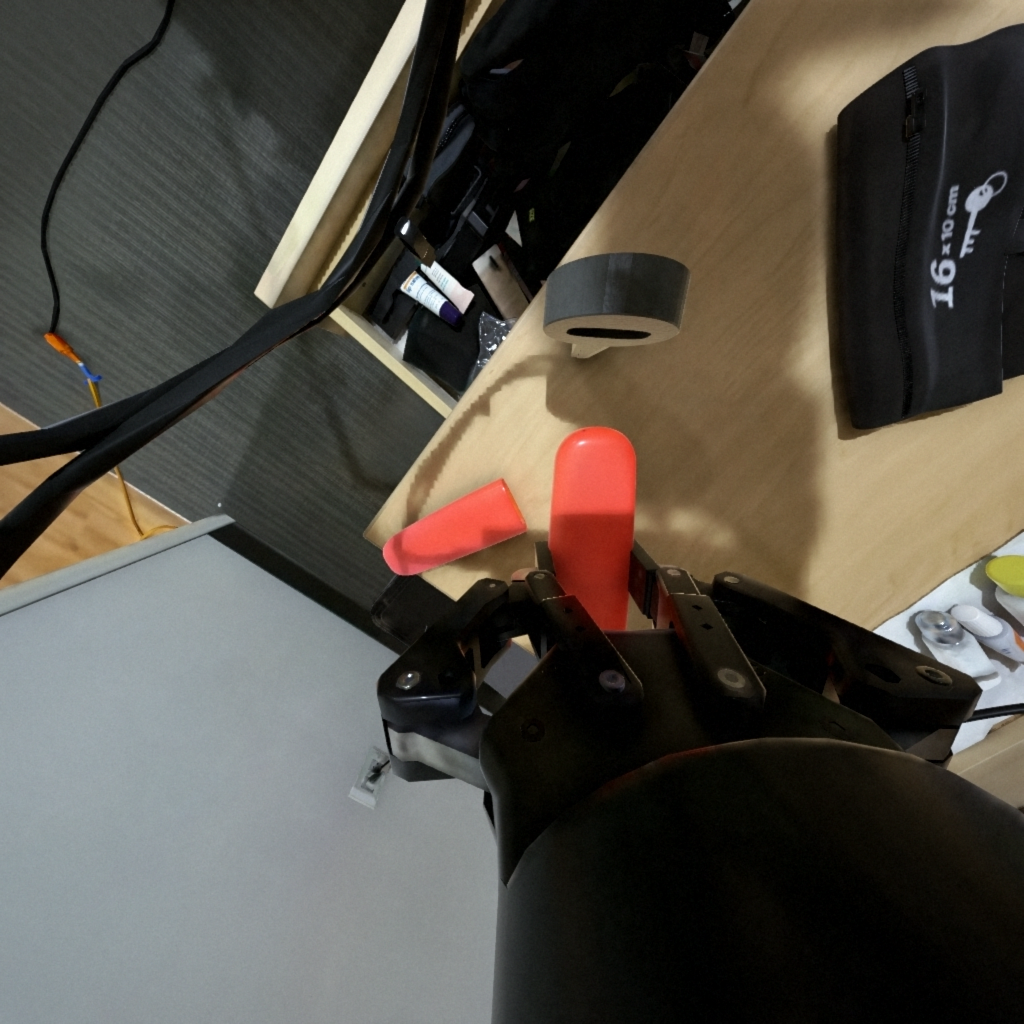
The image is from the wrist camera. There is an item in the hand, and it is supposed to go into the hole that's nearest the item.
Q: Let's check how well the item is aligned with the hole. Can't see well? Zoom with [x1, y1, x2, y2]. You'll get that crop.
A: [330, 190, 830, 690]
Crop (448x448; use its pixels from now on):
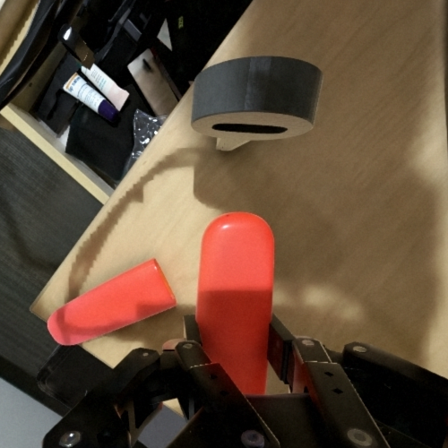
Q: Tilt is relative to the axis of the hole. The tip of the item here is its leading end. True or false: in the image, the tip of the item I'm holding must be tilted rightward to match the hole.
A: True
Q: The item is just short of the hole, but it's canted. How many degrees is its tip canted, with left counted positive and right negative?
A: +5°
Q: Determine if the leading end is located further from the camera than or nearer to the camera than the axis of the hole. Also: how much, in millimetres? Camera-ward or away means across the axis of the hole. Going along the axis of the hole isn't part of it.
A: nearer, 12.4 mm
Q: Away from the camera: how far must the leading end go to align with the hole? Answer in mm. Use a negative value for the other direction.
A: +12.4
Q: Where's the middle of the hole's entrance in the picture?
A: x=248, y=128
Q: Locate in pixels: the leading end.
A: x=238, y=212
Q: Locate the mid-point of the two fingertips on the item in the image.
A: x=226, y=328
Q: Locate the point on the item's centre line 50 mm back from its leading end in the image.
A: x=232, y=307
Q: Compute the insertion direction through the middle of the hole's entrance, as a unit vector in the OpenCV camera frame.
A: [0.06, -0.95, -0.31]
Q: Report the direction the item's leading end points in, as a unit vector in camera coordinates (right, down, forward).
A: [-0.01, -0.96, -0.29]
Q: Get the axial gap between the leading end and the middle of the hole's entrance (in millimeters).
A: 39.2 mm
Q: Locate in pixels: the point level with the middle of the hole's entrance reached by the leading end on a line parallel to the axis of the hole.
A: x=250, y=122
